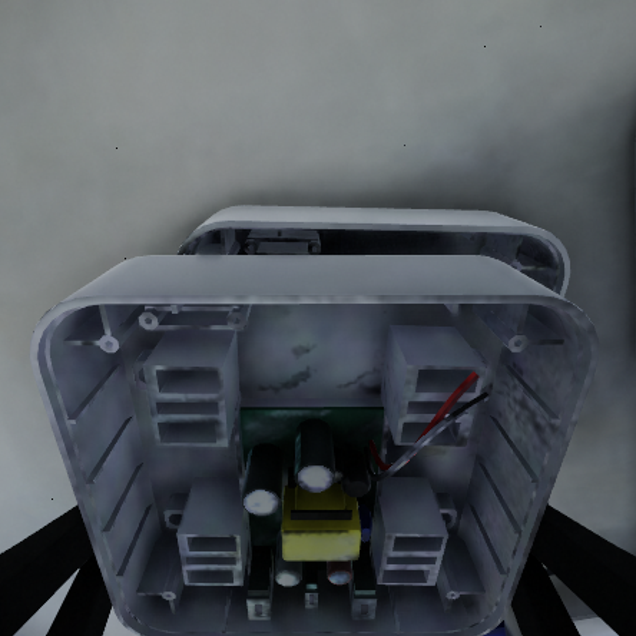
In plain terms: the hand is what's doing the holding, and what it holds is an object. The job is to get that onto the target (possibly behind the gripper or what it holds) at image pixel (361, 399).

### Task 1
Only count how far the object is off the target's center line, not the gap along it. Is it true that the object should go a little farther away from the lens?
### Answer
No

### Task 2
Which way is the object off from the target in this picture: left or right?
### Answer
left
